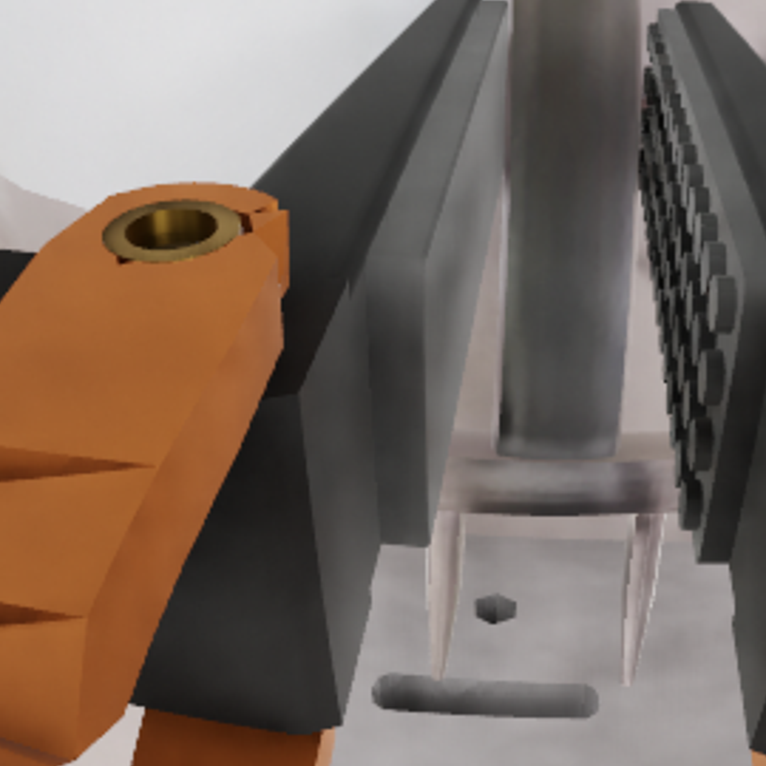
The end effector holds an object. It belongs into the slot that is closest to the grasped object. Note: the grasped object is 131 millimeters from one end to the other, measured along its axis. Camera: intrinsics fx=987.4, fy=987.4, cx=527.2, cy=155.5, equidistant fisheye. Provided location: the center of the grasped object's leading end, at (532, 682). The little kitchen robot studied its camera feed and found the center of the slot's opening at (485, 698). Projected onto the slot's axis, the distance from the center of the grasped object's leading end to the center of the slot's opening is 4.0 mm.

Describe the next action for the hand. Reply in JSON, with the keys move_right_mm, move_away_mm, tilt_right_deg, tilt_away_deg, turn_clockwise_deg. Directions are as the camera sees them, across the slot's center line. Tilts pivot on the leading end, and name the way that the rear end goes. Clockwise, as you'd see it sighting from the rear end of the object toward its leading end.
{"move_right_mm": -6.1, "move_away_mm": 0.7, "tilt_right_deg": -1, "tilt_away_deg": -14, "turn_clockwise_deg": 0}
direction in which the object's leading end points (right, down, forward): [-0.04, 1.00, 0.03]
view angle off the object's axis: 58°
